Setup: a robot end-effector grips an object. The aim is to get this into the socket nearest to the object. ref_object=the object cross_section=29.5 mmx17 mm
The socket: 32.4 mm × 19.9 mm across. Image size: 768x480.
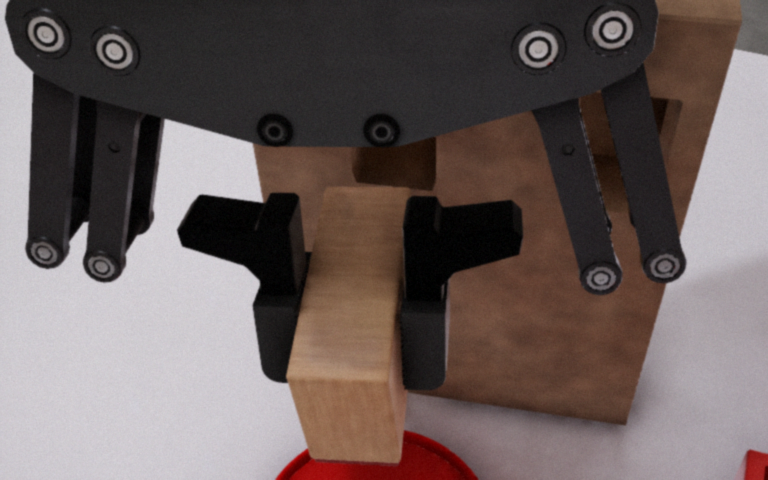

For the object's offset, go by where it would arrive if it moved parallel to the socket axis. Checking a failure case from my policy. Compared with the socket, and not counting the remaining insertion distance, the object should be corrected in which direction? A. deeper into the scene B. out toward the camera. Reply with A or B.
B
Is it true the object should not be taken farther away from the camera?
Yes
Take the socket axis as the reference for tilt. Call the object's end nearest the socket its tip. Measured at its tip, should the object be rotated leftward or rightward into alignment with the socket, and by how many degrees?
Rightward, 6°
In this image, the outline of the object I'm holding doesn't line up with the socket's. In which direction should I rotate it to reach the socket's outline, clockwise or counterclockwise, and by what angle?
Clockwise, 3°.
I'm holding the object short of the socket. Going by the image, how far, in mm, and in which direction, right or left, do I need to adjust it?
3 mm, left
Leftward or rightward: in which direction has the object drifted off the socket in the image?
Rightward
